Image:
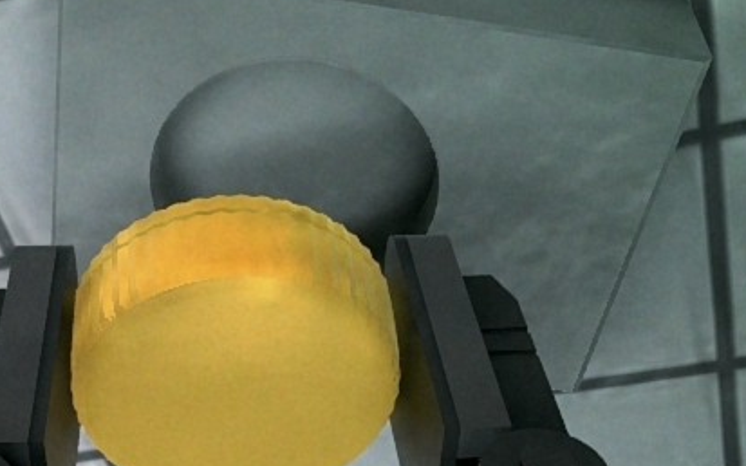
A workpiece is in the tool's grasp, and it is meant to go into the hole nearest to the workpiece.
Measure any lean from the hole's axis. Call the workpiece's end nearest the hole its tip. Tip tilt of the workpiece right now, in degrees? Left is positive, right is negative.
+8.6°
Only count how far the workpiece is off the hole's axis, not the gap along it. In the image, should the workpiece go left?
No
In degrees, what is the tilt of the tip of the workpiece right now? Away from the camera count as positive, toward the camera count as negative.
-1.8°
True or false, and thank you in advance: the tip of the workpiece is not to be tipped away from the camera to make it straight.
False
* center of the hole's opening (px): (292, 188)
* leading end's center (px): (231, 322)
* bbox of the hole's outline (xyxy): [150, 56, 439, 302]
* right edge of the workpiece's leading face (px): (388, 328)
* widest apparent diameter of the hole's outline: 290 px
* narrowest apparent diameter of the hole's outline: 243 px
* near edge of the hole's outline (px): (312, 58)
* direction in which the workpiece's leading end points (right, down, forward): [-0.04, -0.66, 0.75]
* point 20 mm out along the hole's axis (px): (282, 271)
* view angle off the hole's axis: 33.1 degrees
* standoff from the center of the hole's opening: 31 mm
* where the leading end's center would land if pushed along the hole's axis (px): (253, 186)
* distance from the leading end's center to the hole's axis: 6 mm
